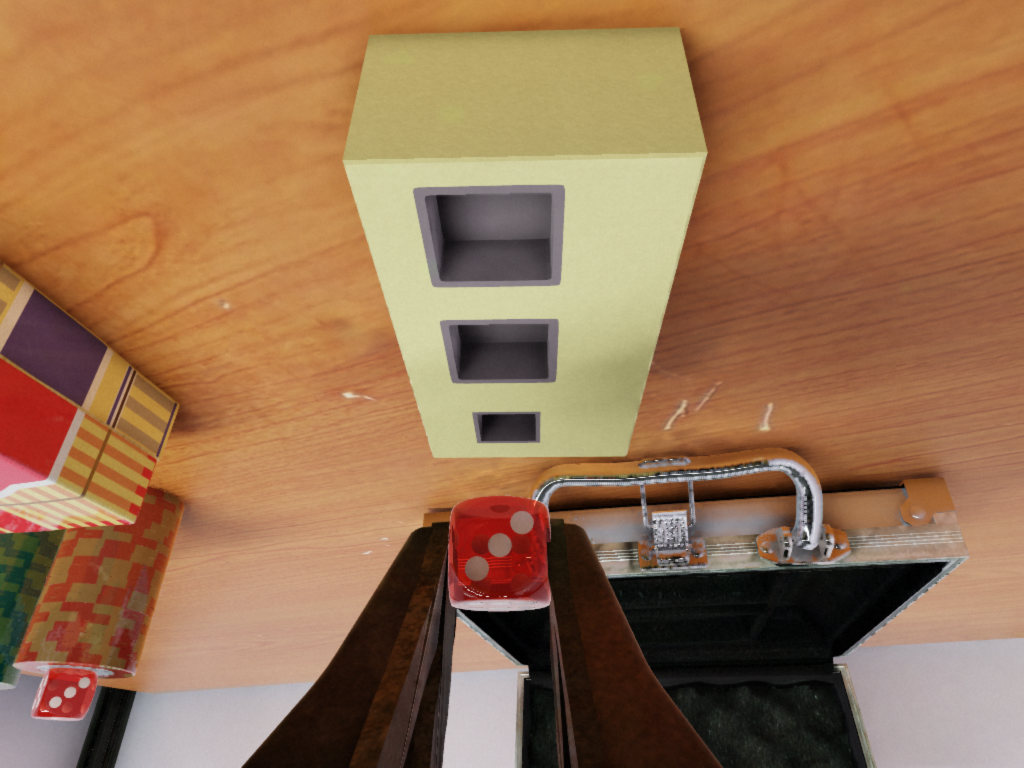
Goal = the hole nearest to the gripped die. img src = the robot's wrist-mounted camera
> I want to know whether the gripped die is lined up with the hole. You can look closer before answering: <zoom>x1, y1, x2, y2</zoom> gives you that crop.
<zoom>230, 170, 760, 700</zoom>
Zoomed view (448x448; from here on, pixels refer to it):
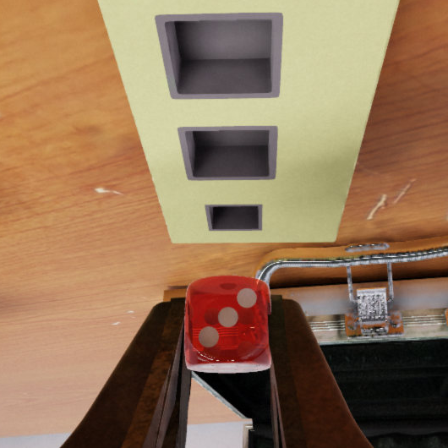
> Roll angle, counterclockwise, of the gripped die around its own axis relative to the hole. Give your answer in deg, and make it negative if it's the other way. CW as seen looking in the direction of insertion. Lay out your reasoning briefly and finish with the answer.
Across its leading end, its midline runs from [188, 285] to [268, 284]
Matched to the hole, that would run from [189, 285] to [268, 284]
So it's rolled about 2° clockwise
So: -2
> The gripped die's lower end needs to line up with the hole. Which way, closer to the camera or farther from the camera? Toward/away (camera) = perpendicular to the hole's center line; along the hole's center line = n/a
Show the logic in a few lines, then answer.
Leading end at [228, 285], hole at [229, 155]
Gap along the axis ≈ 32.8 mm
Pushed straight in, it lands at [230, 150]
Its miss has a component of 4.7 px closer to the camera
Scale that way ≈ 2.47 px/mm
Offset = 4.7 / 2.47 = 1.9 mm
So: Farther
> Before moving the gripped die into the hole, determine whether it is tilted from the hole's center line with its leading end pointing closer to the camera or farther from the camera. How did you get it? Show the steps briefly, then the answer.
Leading end at [228, 285]
10 mm back along its center line: [228, 336]
If it were straight, that would be at [227, 335]
The difference has a component of 1.8 px farther from the camera
At about 1.54 px/mm, that's 1.8 / 1.54 = 1.2 mm
Its rear end leans asin(1.2 / 10) = 7° that way, so its leading end points closer to the camera
So: Closer
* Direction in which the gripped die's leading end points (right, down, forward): [-0.01, -0.90, 0.43]
